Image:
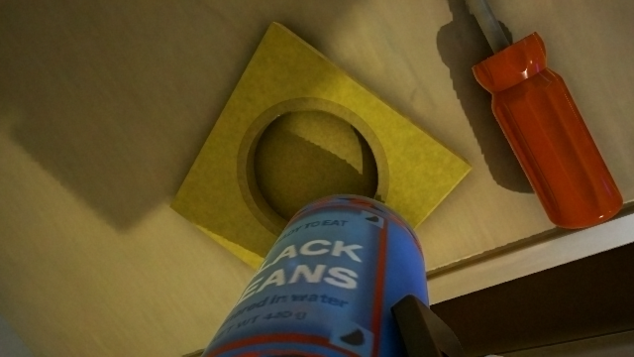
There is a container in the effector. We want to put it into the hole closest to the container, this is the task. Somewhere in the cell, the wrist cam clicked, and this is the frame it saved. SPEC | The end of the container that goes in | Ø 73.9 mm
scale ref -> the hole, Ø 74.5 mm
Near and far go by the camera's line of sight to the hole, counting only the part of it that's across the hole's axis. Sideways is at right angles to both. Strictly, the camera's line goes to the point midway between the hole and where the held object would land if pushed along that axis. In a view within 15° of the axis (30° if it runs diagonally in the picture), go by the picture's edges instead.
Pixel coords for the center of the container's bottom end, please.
(349, 260)

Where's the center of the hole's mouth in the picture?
(309, 177)

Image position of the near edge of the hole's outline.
(336, 114)

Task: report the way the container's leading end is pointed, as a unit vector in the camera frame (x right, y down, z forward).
[0.21, -0.32, 0.92]

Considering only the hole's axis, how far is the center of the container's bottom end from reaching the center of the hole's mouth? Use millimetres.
20.3 mm

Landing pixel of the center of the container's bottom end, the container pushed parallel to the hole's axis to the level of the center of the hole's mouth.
(354, 242)

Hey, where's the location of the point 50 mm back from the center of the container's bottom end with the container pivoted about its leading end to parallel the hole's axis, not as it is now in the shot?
(332, 326)

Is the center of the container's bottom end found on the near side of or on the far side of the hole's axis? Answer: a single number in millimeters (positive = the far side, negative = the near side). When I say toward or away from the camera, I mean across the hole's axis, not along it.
24.3

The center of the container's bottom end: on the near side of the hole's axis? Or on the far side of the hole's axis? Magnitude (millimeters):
far side, 24.3 mm

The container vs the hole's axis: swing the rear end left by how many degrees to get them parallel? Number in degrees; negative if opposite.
0.7

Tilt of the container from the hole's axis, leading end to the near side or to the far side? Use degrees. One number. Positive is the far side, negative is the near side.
-1.2
